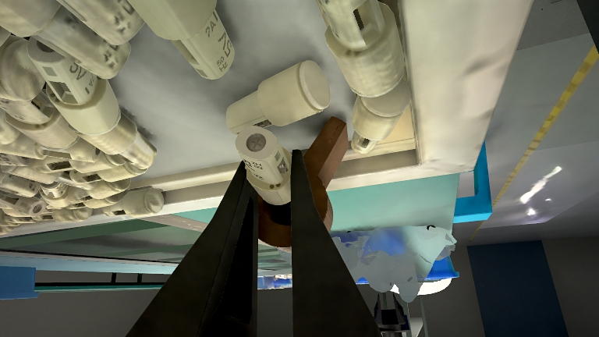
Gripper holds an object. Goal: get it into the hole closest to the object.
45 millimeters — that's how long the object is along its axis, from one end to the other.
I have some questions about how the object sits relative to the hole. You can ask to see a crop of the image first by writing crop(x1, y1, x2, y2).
crop(220, 140, 350, 270)
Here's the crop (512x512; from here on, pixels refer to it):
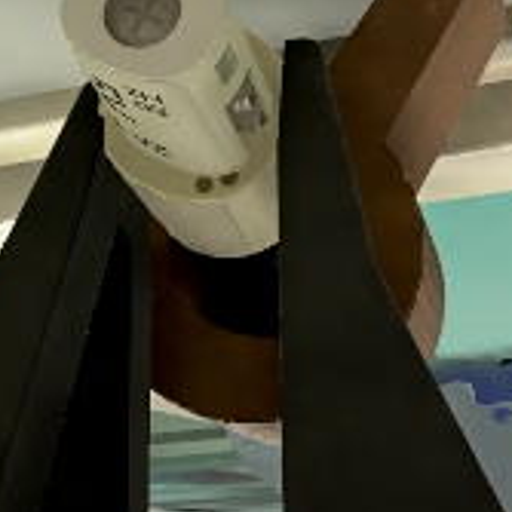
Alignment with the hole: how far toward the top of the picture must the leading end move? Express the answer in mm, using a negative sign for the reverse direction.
-6
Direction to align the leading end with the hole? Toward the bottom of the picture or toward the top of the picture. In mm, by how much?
6 mm down
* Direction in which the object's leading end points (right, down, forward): [0.11, 0.36, 0.93]
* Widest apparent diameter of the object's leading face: 165 px
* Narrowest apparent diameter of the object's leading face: 154 px
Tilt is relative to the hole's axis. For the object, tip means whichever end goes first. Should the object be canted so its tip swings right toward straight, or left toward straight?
Right
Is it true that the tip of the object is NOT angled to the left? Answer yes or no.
no
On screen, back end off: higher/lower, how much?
Higher, 1.8°
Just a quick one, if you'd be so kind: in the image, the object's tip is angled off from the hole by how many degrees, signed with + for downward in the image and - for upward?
+1.8°
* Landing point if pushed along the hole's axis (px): (253, 203)
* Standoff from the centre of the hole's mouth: 11 mm
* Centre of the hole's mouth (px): (254, 249)
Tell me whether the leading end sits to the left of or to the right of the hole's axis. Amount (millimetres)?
0 mm
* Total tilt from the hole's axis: 4.2°
